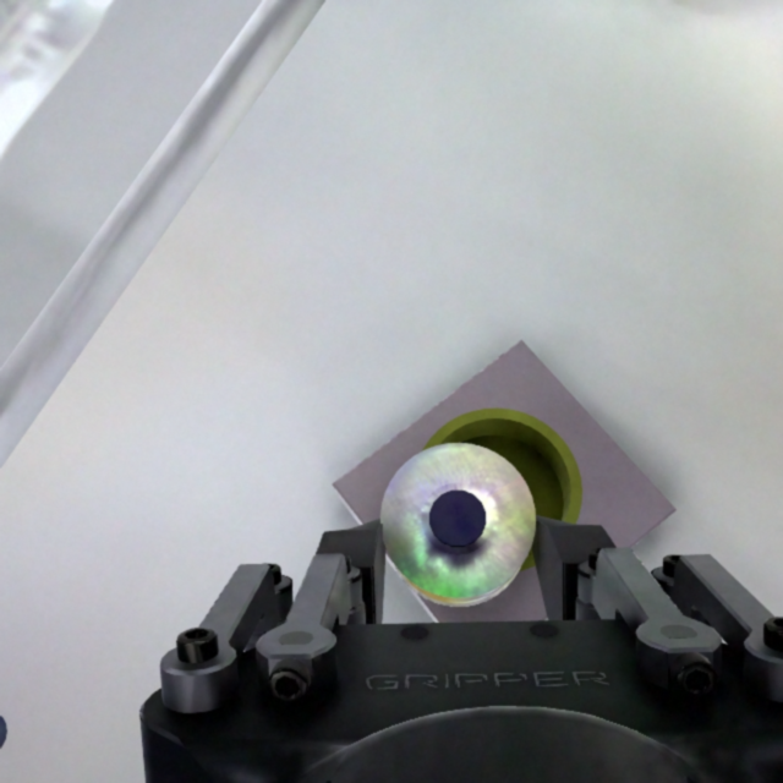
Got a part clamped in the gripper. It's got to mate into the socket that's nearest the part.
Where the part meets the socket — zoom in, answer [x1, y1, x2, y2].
[290, 353, 720, 783]
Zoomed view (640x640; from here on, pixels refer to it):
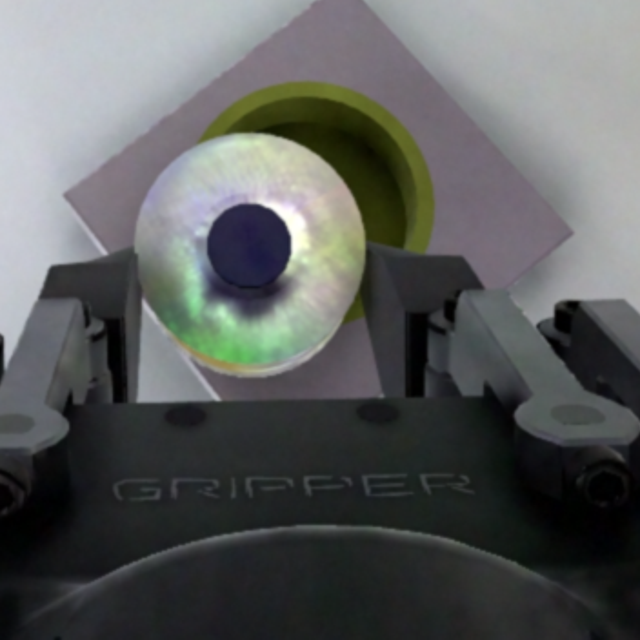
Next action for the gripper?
Move the part 11.6 mm to the right and 15.0 mm toward the top of the picture. Then guide it straight in.
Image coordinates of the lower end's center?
(248, 272)
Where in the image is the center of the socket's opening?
(307, 200)
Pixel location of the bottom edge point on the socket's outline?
(311, 311)
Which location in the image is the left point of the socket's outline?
(198, 202)
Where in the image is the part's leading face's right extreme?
(352, 270)
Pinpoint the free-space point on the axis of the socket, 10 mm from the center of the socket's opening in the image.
(310, 188)
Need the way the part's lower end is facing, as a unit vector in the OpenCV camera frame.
[0.07, 0.31, 0.95]
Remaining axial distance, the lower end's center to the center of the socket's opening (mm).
Hard to tell when looking along the axis: roughly 0 to 12 mm. A side view would settle it.
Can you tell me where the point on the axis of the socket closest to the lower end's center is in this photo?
(309, 190)
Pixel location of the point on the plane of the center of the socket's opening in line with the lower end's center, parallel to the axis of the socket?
(248, 280)
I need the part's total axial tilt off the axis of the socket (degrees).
1 degree
